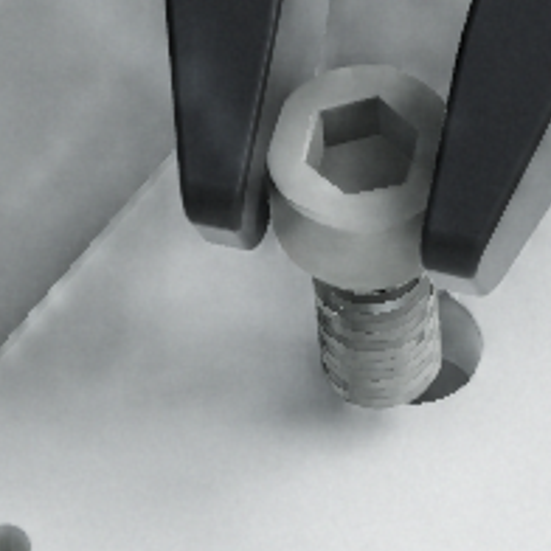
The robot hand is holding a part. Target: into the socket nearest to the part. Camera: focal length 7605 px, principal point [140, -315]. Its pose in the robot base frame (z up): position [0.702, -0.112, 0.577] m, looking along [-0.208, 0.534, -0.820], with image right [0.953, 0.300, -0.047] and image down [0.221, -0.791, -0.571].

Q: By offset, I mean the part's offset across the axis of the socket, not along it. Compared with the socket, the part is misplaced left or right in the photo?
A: Left

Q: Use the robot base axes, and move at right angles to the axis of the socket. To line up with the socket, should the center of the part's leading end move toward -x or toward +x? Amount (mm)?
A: 1.2 mm +x

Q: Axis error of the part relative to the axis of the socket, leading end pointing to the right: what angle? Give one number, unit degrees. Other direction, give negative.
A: 1

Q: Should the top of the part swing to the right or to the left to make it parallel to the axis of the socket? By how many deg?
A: 1° right

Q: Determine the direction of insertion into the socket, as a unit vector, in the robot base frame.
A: [0.00, 0.00, -1.00]

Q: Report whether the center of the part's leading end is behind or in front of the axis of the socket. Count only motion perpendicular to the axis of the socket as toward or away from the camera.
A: in front

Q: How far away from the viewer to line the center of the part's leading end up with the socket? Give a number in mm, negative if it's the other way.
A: 3.5

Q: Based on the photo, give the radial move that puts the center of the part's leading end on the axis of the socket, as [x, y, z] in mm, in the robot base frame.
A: [1.2, 4.0, 0.0]

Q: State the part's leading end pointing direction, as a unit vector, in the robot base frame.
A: [0.02, 0.01, -1.00]
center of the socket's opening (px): [415, 345]
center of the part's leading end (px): [381, 360]
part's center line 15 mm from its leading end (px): [371, 248]
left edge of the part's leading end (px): [320, 363]
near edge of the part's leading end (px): [383, 414]
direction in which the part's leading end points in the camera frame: [0.07, 0.57, 0.82]
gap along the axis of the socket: 4.1 mm
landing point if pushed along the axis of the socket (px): [383, 390]
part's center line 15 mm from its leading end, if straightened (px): [377, 248]
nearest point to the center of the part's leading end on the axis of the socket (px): [414, 315]
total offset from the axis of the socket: 4.2 mm
